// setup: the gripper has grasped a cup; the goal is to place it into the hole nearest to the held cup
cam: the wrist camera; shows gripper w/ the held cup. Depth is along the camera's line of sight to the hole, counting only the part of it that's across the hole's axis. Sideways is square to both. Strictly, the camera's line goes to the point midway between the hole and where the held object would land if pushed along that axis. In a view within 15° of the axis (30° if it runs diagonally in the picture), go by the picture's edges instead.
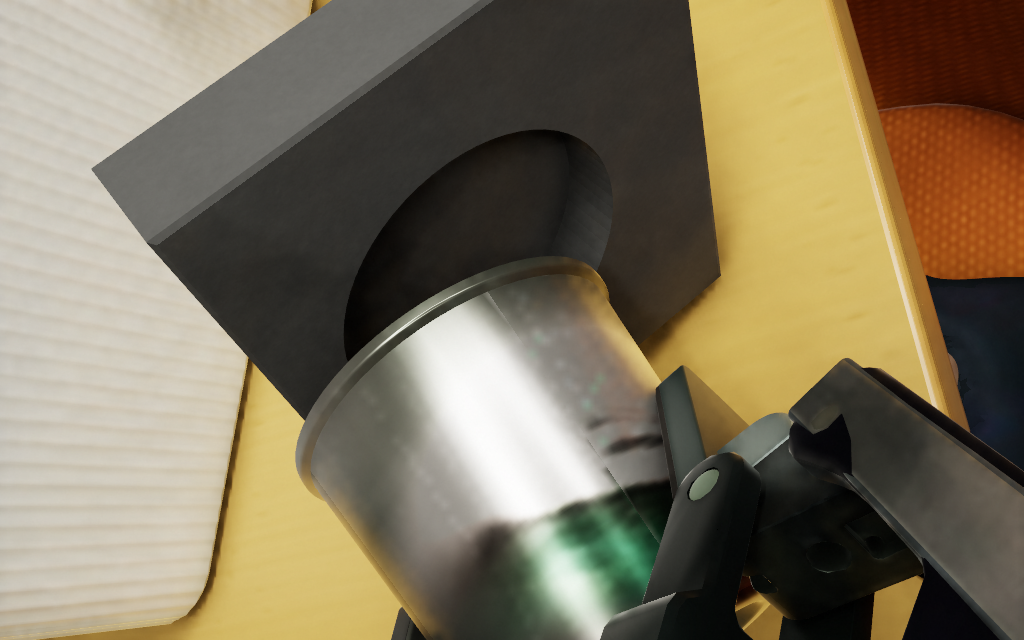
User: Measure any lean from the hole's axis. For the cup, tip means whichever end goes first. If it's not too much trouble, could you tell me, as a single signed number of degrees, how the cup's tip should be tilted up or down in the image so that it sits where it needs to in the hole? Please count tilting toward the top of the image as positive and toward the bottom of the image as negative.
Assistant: -8°
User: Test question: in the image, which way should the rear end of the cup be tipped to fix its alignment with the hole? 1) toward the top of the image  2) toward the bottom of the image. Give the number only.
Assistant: 1
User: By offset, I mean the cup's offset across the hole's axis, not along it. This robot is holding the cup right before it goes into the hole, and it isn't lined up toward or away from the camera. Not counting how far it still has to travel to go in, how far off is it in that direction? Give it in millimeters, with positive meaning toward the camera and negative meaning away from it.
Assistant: +7.4 mm
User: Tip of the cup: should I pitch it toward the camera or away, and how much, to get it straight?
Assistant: Away, 8°
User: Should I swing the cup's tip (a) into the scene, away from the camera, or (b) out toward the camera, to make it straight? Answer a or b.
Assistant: a
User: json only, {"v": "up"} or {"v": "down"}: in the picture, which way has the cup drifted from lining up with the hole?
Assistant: {"v": "down"}
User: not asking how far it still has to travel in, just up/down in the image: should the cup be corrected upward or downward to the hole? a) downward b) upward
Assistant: b
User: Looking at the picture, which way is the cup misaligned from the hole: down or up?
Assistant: Down
